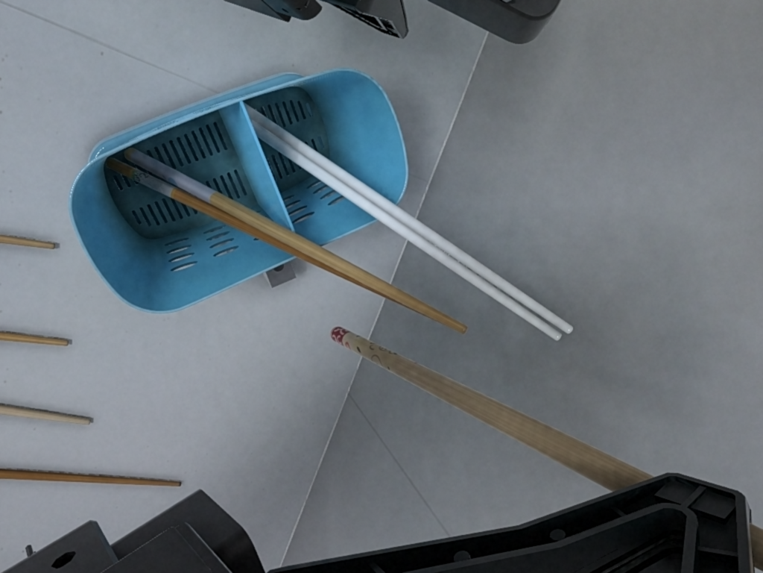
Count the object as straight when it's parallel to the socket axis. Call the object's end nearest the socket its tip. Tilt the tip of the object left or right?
Right
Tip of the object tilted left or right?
Left
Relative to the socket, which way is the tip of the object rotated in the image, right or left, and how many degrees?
Left, 4 degrees
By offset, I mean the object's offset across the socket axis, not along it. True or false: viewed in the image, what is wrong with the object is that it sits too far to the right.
False
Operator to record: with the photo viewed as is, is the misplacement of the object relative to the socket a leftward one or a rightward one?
Leftward
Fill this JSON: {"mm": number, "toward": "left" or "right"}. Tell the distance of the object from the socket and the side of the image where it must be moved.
{"mm": 6.2, "toward": "right"}
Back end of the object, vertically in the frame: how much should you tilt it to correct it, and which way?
11°, down
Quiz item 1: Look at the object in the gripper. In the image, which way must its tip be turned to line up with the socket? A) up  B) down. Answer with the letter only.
A
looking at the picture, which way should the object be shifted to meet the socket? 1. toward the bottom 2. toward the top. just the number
1
